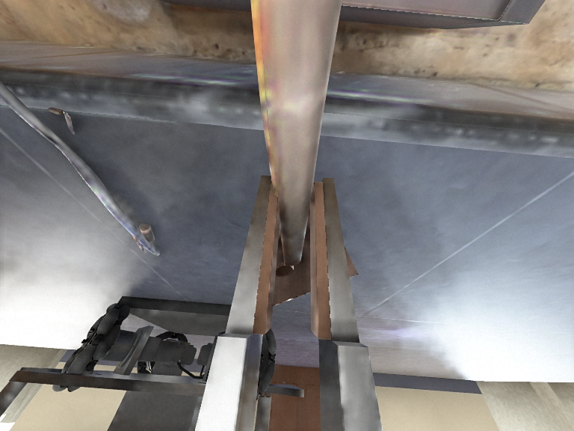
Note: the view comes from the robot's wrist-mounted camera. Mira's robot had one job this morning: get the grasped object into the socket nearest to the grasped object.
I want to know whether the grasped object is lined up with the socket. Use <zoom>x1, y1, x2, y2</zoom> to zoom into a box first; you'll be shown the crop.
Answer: <zoom>240, 210, 340, 310</zoom>
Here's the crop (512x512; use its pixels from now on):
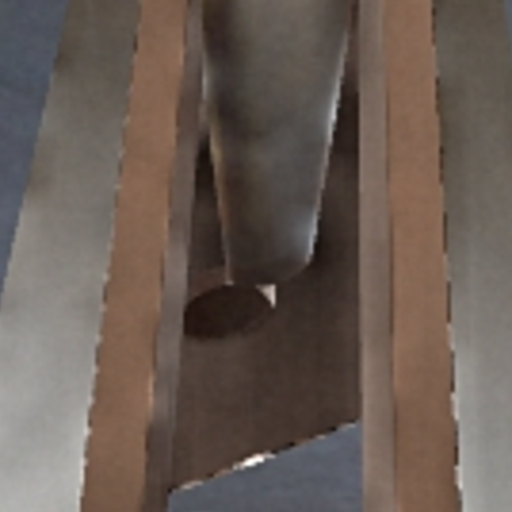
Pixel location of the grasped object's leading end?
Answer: [268, 268]
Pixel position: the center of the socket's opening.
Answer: [222, 301]
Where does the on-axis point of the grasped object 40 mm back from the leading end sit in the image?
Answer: [278, 84]
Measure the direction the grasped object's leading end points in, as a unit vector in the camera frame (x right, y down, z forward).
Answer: [0.00, 0.63, 0.78]
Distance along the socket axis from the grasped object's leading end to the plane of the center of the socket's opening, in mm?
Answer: Hard to tell when looking along the axis: probably 0 to 9 mm. A side view would settle it.
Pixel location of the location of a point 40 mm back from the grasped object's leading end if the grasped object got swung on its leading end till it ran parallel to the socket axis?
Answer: [286, 166]
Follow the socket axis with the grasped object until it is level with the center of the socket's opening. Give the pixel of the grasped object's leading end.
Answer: [268, 268]
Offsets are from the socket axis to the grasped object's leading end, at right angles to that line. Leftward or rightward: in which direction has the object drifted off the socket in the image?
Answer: Rightward
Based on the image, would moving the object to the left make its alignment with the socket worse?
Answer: No
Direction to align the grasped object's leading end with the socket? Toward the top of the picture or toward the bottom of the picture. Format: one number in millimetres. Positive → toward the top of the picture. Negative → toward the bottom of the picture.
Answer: -4.0
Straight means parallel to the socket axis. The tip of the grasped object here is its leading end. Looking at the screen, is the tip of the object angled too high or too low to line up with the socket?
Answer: Too low
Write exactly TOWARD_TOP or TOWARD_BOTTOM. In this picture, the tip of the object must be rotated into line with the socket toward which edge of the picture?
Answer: TOWARD_TOP
